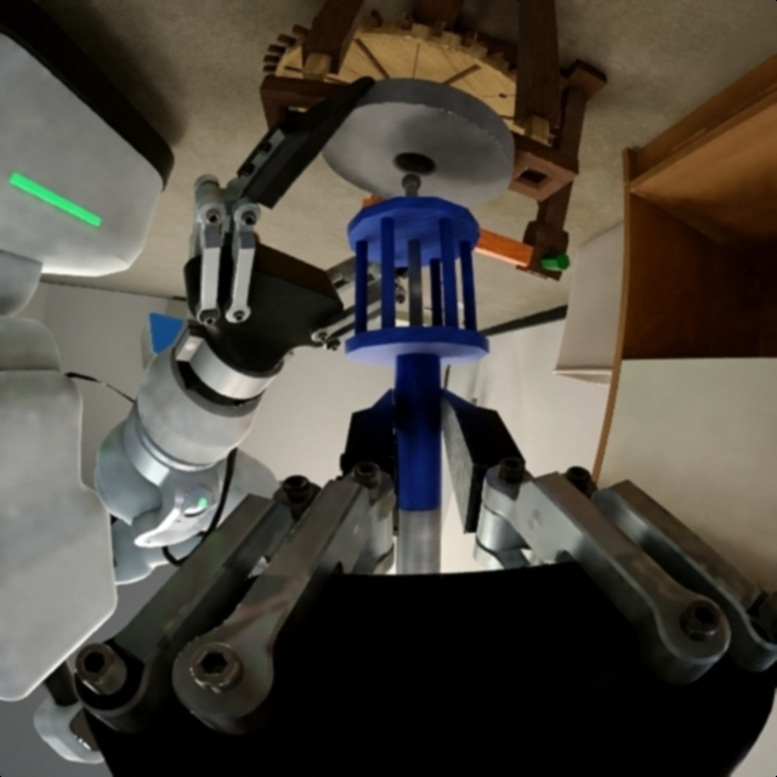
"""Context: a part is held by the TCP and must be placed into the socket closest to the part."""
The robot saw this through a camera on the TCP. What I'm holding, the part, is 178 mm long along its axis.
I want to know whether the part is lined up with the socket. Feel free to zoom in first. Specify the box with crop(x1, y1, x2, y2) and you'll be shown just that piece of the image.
crop(370, 130, 500, 260)
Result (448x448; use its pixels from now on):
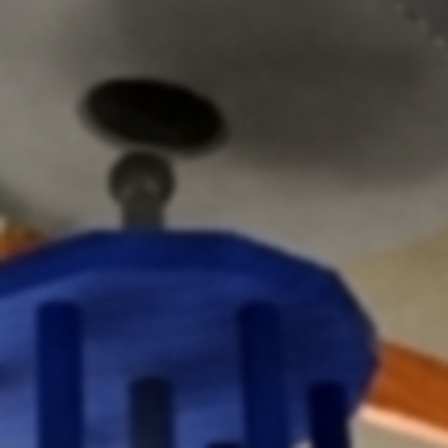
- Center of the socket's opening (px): (152, 120)
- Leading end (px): (140, 156)
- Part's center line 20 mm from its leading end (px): (146, 294)
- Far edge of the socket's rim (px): (145, 154)
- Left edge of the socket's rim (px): (80, 106)
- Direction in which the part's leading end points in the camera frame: [-0.01, -1.00, 0.08]
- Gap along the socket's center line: 5.4 mm
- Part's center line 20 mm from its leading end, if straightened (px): (109, 300)
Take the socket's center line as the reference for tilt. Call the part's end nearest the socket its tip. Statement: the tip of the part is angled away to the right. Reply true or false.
false
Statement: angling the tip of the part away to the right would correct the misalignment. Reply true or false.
true
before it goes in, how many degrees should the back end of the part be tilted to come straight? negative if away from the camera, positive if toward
-8°
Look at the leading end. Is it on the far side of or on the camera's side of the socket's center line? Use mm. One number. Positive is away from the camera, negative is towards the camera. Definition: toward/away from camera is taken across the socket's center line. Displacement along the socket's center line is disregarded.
0.3
